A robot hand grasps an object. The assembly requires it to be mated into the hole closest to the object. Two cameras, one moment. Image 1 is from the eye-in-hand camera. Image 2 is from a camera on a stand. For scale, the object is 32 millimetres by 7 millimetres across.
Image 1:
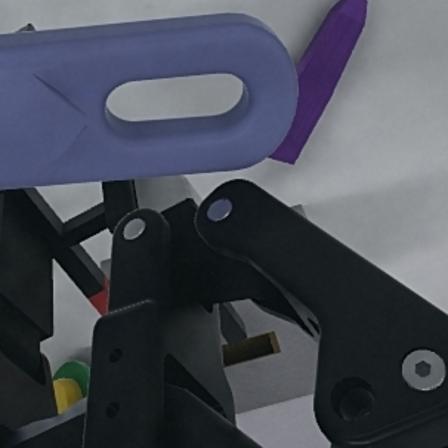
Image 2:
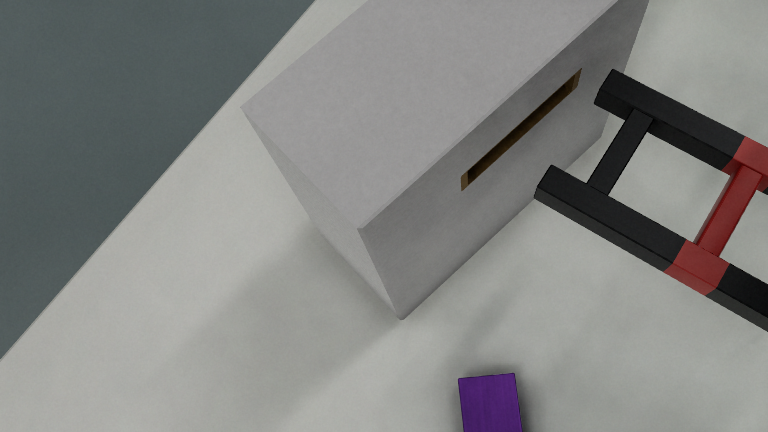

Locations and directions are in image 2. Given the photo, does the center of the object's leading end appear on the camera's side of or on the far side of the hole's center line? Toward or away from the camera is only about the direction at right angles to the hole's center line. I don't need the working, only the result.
camera's side
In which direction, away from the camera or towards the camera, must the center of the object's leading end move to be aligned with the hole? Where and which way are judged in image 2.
away
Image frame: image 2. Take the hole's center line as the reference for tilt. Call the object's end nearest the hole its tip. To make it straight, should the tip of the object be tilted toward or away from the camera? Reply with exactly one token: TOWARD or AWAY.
AWAY
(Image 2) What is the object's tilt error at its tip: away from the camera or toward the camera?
The tip is off by 8° toward the camera.
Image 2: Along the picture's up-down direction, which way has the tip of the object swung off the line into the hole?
Downward
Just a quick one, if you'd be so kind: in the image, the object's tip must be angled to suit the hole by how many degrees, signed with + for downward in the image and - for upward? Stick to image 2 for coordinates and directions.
-12°
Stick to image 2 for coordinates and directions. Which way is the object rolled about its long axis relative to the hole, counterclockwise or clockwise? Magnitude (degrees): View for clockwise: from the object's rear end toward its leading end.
1° clockwise
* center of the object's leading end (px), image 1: (199, 351)
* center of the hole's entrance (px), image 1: (221, 356)
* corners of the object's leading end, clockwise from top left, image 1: (154, 364), (243, 321), (248, 338), (155, 381)
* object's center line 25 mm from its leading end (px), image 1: (159, 298)
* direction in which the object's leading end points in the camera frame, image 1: [0.51, 0.77, 0.38]
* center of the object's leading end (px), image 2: (572, 132)
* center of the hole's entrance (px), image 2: (521, 130)
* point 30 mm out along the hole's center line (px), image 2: (626, 221)
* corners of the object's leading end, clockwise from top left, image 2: (612, 67), (605, 83), (532, 198), (536, 186)
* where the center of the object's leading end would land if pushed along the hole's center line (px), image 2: (540, 105)
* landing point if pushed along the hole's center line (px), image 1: (207, 371)
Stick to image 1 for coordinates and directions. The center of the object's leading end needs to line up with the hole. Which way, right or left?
right
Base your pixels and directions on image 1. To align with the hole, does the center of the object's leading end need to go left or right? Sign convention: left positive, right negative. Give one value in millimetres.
-5.9
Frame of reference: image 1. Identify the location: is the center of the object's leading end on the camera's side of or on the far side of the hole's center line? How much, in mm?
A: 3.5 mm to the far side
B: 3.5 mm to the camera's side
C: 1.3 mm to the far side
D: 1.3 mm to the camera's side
B
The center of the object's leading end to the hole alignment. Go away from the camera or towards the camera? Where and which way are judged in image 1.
away
